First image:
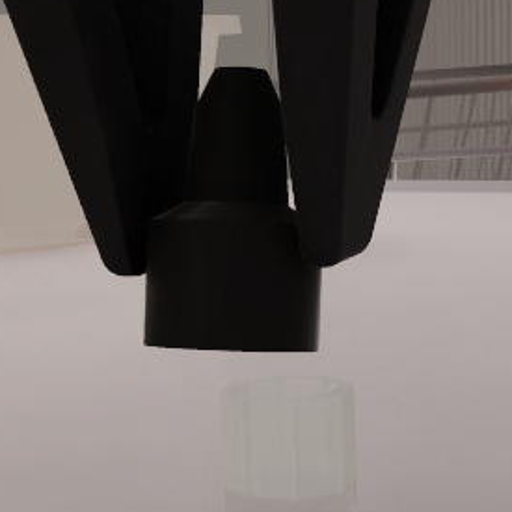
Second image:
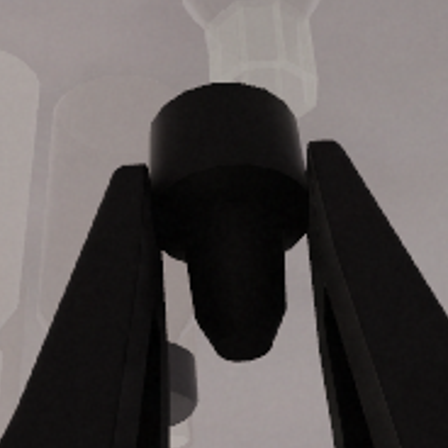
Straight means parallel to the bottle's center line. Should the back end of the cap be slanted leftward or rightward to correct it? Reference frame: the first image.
It should be slanted leftward.

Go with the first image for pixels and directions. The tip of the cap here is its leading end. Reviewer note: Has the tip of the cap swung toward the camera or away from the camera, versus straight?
The tip has swung 8° toward the camera.

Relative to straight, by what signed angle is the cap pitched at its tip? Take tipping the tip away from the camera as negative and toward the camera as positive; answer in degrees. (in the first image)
+8°

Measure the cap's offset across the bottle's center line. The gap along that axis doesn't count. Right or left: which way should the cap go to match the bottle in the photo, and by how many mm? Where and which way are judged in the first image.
Right, 5.7 mm

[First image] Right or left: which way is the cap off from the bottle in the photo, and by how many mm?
Left, 5.7 mm

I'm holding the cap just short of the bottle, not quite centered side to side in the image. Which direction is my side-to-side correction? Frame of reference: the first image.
Rightward.
